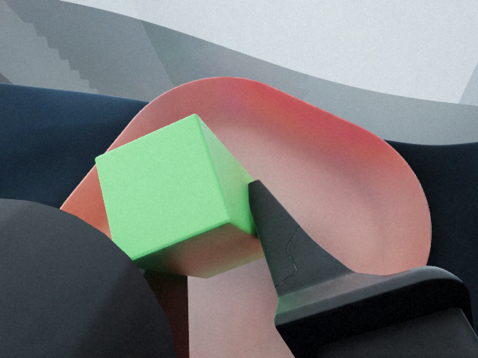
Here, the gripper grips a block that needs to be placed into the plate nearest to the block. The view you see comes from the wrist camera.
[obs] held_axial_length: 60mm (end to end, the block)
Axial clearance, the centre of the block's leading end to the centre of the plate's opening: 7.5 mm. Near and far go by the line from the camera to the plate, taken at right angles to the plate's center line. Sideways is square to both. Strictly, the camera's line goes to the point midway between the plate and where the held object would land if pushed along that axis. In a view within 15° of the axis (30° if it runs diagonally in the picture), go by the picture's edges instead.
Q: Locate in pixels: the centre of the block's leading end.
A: [230, 228]

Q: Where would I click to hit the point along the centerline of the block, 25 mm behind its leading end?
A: [207, 215]

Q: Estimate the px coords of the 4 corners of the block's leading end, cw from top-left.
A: [185, 206], [254, 178], [280, 251], [205, 279]

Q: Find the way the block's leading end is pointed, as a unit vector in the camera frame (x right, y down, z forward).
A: [0.27, 0.27, 0.93]

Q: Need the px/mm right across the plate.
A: 2.6

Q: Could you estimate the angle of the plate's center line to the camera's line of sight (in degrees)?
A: 18.6°

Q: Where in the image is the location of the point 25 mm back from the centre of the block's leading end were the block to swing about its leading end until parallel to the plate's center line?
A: [220, 203]

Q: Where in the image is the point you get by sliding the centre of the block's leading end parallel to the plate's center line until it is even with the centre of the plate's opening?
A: [232, 234]

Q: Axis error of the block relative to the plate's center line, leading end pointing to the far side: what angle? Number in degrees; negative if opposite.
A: +4.1

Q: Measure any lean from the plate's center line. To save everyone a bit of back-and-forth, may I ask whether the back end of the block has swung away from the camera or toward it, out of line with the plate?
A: Toward

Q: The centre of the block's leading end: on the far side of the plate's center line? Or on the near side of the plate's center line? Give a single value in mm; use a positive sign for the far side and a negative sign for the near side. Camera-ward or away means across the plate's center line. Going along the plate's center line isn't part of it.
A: -0.7

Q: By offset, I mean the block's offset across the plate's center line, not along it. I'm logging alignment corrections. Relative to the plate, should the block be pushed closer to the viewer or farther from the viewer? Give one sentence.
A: It should be pushed farther from the viewer.

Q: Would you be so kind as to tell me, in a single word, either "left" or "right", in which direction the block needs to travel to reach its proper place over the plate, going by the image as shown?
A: left

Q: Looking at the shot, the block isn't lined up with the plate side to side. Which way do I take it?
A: Left

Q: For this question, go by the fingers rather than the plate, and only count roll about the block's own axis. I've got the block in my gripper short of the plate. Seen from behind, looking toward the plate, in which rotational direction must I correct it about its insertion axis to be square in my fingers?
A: Clockwise

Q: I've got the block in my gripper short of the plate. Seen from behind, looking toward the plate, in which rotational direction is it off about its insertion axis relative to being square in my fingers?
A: Counter-clockwise
